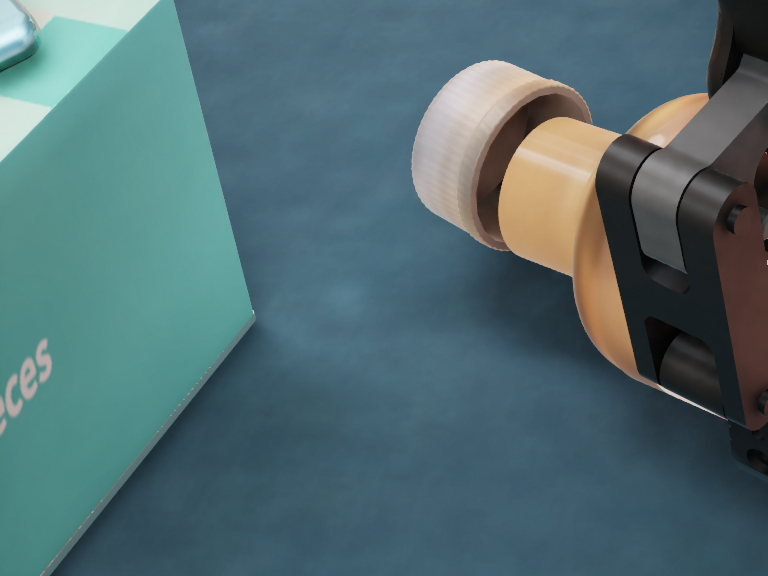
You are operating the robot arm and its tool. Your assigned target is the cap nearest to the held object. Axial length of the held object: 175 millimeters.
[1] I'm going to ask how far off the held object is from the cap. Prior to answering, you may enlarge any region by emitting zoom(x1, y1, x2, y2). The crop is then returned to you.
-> zoom(430, 10, 720, 300)
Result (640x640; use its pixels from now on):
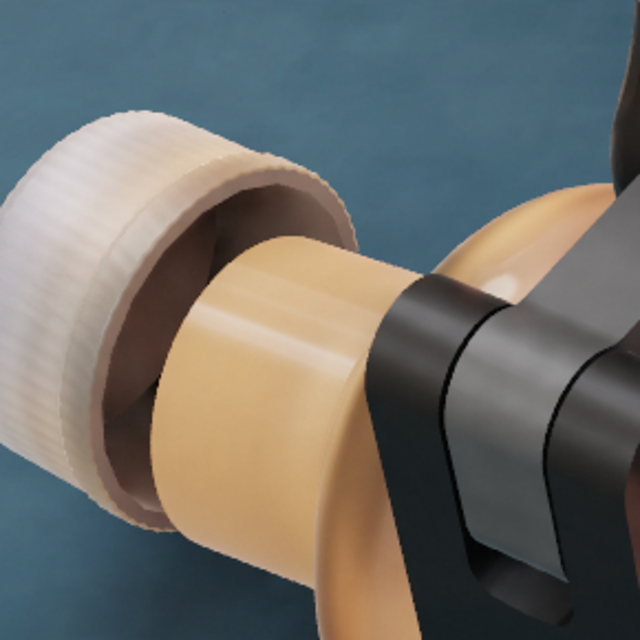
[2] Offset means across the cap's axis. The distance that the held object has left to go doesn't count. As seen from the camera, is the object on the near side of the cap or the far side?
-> far
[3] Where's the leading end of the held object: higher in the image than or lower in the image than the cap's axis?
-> Lower
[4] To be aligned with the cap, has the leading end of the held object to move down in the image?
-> No
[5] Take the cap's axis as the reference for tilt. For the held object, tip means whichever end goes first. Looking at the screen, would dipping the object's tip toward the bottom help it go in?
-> No
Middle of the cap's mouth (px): [227, 351]
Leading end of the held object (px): [258, 393]
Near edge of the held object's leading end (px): [170, 349]
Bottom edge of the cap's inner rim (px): [146, 510]
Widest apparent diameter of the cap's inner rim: 353 px
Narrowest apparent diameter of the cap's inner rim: 210 px
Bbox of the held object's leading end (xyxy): [150, 236, 362, 547]
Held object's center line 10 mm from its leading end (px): [332, 419]
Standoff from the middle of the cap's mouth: 4 mm
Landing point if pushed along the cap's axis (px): [230, 379]
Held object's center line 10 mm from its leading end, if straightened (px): [329, 429]
